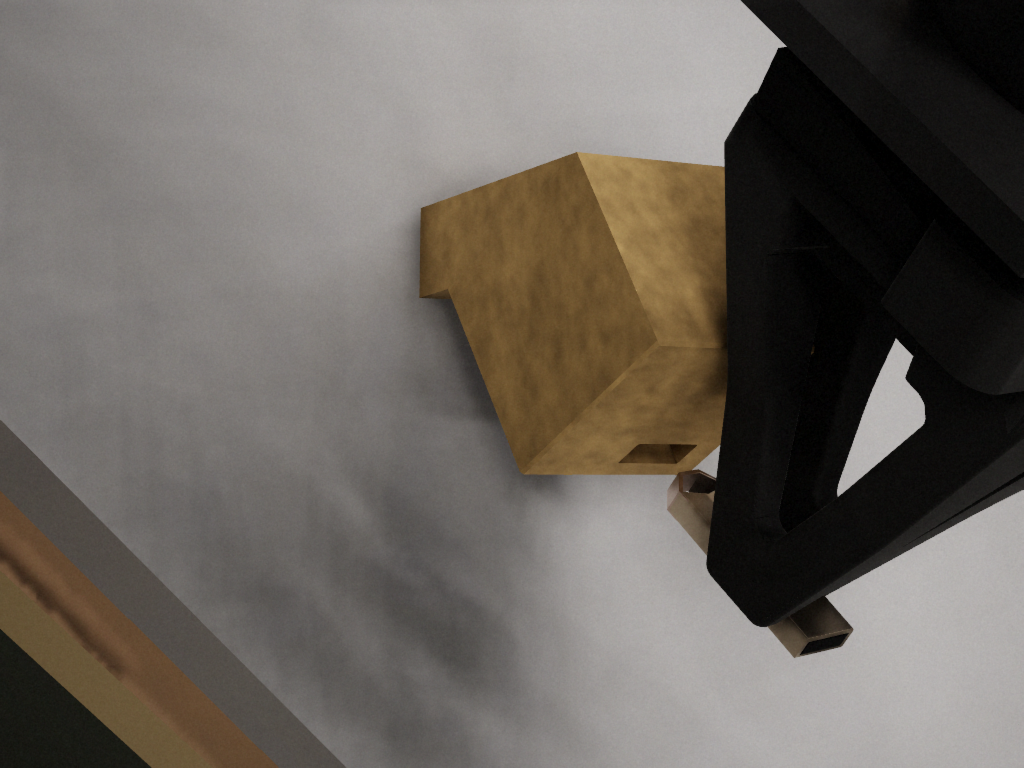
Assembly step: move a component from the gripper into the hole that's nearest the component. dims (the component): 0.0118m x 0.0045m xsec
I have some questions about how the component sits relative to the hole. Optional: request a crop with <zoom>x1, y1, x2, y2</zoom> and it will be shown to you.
<zoom>610, 390, 980, 760</zoom>
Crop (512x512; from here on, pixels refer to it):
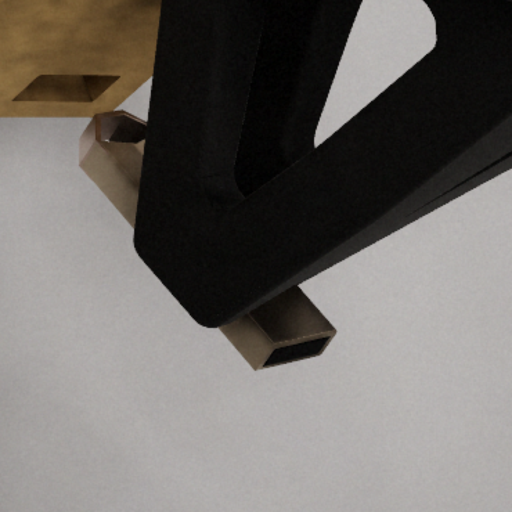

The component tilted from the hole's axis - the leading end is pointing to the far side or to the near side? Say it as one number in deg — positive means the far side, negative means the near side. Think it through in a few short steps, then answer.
If it were straight, the component would be seen about 68° from end-on
It's seen about 65° from end-on
Its tail end leans 68 - 65 = 3° to the near side, so its leading end points to the far side
=> 3

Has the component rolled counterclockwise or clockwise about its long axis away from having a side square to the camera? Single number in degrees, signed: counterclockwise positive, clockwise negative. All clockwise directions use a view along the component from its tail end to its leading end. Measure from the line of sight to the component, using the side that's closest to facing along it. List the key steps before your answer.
Across its leading end, its midline runs from (91, 137) to (109, 110)
Square to the camera, that would run from (86, 136) to (114, 112)
So it's rolled about 35° counterclockwise
=> 35

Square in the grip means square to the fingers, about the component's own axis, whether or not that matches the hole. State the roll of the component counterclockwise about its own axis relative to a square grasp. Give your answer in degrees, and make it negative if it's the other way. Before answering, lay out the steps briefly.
Across its leading end, its midline runs from (91, 137) to (109, 110)
Square in the fingers, that would run from (91, 137) to (109, 110)
So it's rolled about 0°
=> 0

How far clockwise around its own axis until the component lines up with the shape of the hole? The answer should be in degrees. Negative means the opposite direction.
0

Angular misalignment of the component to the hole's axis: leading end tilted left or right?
left

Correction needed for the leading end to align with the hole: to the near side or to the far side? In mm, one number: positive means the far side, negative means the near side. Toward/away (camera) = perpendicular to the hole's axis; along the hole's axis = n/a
-1.7

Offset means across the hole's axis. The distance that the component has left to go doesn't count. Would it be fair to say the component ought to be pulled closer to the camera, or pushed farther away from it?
pulled
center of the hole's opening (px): (66, 88)
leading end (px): (100, 124)
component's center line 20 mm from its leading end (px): (203, 243)
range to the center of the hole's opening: 46.5 cm
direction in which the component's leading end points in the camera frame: [-0.56, -0.67, 0.48]
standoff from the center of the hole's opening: 5.2 mm
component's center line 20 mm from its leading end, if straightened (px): (162, 271)
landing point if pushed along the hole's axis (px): (84, 87)
